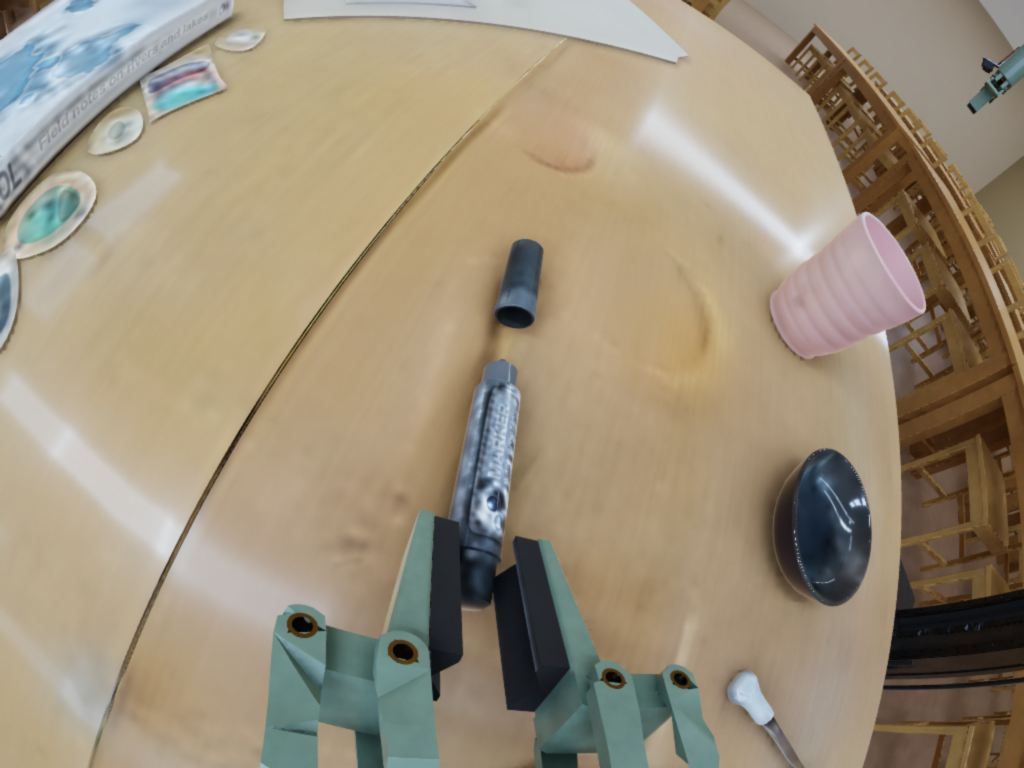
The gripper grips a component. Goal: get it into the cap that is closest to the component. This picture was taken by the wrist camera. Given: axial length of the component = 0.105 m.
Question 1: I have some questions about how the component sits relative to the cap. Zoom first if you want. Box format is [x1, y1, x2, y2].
[380, 230, 590, 440]
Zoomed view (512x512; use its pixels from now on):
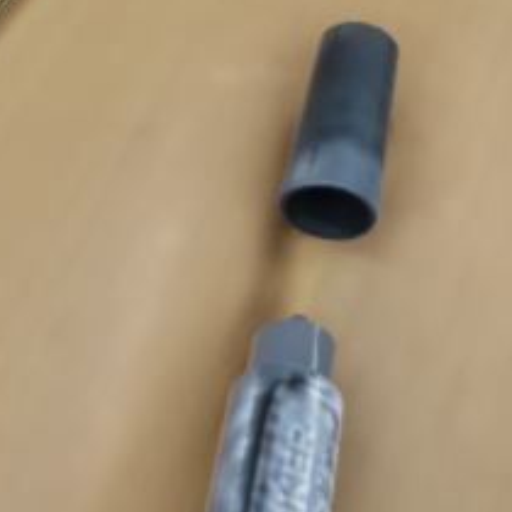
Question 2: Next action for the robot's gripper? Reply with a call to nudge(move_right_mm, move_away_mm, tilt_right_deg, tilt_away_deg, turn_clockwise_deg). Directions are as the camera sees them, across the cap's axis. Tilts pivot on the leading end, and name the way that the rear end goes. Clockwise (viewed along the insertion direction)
nudge(1.5, -1.9, -1, 15, 0)
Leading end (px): [299, 317]
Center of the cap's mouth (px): [327, 213]
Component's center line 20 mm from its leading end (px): [285, 403]
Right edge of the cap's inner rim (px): [370, 221]
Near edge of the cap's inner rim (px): [332, 188]
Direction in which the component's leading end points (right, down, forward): [0.10, -0.75, 0.65]
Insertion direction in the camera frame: [0.15, -0.88, 0.44]
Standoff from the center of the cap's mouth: 2.19 cm
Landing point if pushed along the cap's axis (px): [319, 217]
